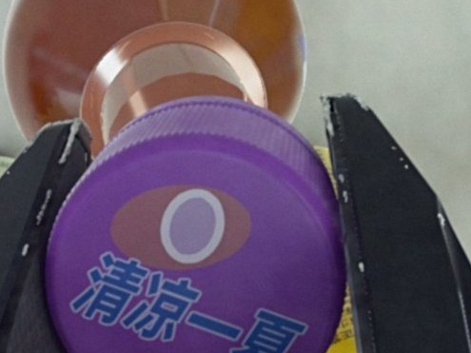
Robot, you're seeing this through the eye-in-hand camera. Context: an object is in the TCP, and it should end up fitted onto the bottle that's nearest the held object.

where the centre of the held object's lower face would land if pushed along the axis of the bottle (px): (181, 129)
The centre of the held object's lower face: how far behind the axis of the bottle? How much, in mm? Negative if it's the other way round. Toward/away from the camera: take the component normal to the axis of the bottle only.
-3.4
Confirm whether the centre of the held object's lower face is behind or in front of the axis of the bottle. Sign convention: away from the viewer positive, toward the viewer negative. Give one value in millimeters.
-3.4
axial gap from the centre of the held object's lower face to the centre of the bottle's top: 29.6 mm
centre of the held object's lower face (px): (210, 220)
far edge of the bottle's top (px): (210, 219)
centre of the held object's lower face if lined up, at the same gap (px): (218, 246)
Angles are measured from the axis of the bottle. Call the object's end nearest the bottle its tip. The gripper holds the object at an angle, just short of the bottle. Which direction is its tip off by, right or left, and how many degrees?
Right, 11 degrees
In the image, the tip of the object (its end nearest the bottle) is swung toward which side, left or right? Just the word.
right
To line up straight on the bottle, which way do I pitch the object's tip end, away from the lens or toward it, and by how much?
Toward the lens, 11°
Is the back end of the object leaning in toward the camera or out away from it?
toward
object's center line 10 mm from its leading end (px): (201, 253)
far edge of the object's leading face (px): (243, 338)
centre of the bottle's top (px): (187, 149)
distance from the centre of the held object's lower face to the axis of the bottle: 3.4 mm
